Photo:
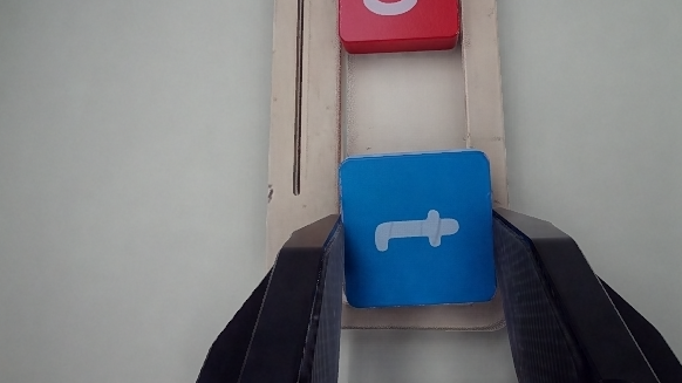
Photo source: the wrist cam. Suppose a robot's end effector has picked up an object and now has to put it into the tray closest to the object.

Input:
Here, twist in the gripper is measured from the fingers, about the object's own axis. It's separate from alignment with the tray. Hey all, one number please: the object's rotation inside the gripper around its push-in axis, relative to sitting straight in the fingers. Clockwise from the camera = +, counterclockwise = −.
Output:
-2°
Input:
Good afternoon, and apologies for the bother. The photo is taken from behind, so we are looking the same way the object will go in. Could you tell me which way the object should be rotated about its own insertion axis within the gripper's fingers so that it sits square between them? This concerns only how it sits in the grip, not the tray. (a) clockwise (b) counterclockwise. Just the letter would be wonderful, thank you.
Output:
a
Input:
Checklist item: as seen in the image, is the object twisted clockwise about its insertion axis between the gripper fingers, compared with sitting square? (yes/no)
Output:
No
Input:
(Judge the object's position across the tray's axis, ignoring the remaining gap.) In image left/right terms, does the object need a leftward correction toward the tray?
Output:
Yes
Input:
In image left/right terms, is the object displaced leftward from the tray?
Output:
No
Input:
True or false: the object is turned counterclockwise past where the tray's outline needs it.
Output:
True
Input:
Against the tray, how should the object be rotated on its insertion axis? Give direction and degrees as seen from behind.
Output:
Clockwise 2°
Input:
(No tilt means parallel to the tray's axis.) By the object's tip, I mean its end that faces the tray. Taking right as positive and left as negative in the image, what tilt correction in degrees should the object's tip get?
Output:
4°
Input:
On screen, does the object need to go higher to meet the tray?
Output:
Yes
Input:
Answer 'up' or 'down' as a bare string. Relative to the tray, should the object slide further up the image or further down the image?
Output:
up
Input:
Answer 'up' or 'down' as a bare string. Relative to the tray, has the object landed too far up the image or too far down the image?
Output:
down
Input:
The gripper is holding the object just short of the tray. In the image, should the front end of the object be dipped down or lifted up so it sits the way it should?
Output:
down
